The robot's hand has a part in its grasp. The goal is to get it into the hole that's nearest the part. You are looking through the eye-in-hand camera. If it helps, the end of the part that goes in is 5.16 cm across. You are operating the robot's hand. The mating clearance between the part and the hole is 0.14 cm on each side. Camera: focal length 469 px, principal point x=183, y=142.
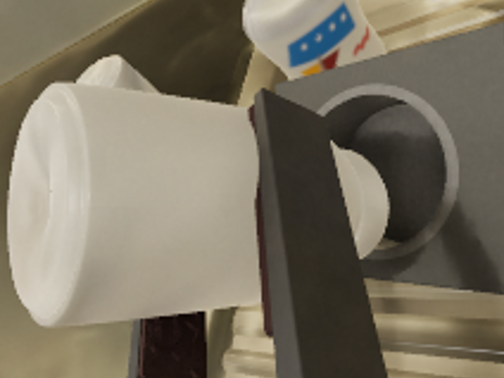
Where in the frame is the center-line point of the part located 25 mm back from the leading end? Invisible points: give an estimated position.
x=285, y=204
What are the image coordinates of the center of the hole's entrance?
x=365, y=170
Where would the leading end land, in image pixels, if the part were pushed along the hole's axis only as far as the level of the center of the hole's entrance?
x=368, y=204
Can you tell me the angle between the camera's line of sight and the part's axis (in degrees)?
39
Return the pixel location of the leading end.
x=340, y=205
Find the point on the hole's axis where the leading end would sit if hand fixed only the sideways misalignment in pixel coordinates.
x=337, y=169
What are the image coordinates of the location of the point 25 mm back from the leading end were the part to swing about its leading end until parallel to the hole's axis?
x=291, y=206
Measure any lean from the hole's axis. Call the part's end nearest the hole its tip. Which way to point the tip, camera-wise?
Away from the camera.
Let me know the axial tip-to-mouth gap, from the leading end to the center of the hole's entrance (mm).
16.9
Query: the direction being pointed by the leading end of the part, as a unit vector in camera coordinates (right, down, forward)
[0.84, 0.08, 0.54]
